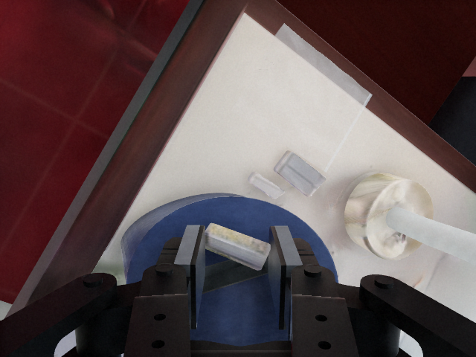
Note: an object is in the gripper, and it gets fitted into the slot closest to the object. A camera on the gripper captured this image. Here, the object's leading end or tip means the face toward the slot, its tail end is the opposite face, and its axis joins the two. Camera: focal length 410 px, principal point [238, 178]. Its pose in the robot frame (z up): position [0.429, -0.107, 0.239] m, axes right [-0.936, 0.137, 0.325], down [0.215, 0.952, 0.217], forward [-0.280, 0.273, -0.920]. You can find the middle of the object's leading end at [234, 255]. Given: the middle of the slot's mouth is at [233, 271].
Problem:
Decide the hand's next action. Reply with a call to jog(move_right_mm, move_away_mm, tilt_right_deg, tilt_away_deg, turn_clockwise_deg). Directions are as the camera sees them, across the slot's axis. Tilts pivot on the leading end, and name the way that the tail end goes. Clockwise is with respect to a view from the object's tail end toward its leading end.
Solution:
jog(0.0, -0.1, 0, 0, -44)

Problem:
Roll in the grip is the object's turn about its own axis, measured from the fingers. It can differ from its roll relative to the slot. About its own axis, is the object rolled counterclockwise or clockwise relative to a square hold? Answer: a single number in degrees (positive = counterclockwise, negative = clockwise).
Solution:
-24

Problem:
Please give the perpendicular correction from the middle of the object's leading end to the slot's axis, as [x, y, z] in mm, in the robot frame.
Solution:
[0.1, 0.0, 0.1]

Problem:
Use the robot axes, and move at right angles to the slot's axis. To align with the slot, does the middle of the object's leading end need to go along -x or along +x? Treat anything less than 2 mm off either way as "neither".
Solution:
neither

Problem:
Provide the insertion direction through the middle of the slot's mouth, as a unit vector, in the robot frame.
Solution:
[0.00, 0.87, -0.49]
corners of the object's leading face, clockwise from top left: [210, 239], [266, 260], [260, 272], [203, 250]
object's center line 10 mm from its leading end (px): [235, 239]
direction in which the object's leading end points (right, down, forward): [-0.04, 0.72, 0.69]
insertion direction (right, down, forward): [-0.04, 0.72, 0.69]
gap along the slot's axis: 10.9 mm
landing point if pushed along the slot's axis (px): [233, 270]
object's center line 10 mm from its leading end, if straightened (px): [235, 240]
